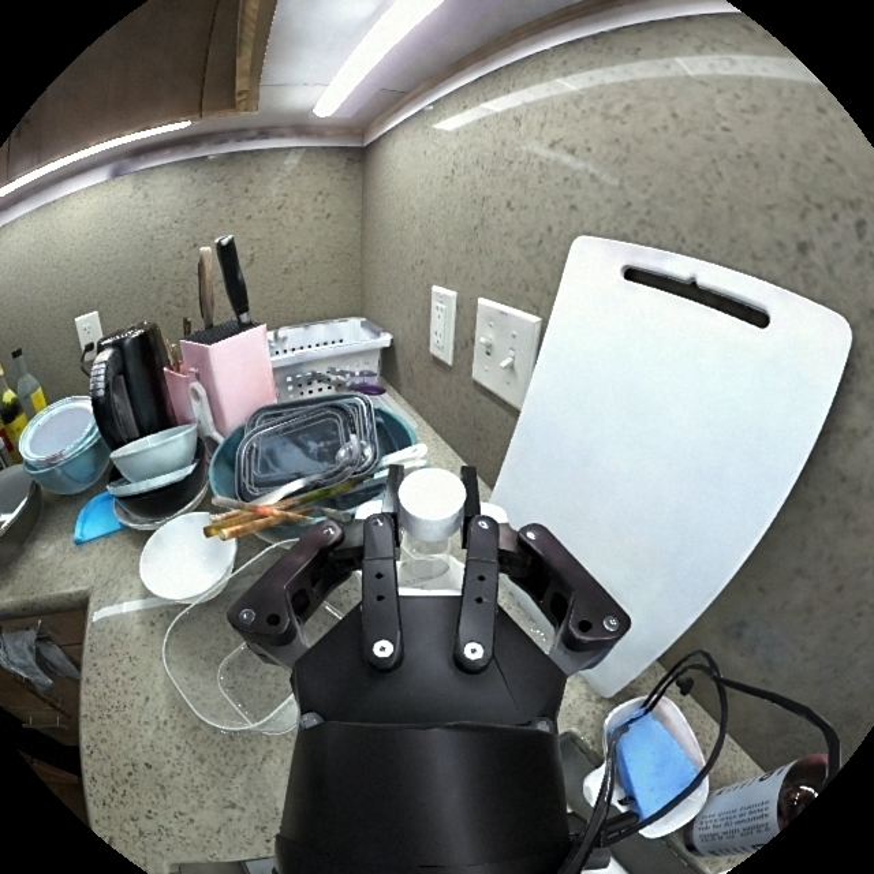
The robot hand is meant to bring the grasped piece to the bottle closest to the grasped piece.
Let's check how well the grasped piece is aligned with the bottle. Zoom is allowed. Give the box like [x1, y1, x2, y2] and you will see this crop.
[340, 460, 480, 600]
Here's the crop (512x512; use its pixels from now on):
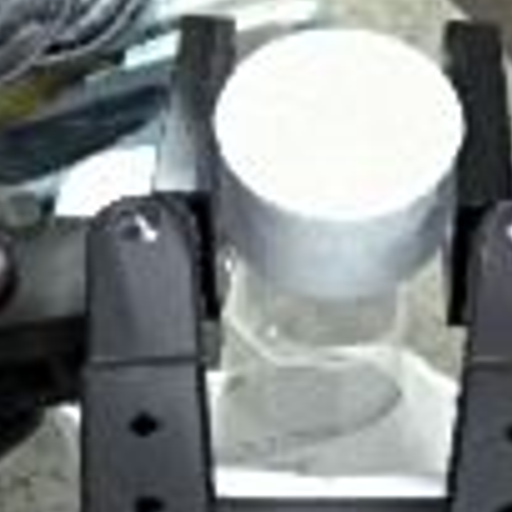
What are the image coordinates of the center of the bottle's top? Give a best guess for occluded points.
(317, 297)
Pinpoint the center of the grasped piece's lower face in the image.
(336, 199)
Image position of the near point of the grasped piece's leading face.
(332, 299)
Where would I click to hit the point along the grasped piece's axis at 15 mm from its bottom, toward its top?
(338, 127)
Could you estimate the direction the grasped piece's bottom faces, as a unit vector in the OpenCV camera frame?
[-0.03, 0.74, 0.67]
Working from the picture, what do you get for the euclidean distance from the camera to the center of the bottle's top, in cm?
17.5 cm
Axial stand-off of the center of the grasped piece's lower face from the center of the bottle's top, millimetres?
11 mm
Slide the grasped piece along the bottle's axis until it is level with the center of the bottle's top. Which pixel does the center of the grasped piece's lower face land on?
(333, 256)
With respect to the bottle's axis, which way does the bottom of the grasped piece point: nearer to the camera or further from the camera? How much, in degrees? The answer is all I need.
further, 10°
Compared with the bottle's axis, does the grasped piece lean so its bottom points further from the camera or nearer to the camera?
further
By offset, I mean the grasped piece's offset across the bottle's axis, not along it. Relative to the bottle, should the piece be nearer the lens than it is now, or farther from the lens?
Nearer
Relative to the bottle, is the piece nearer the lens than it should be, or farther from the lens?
Farther
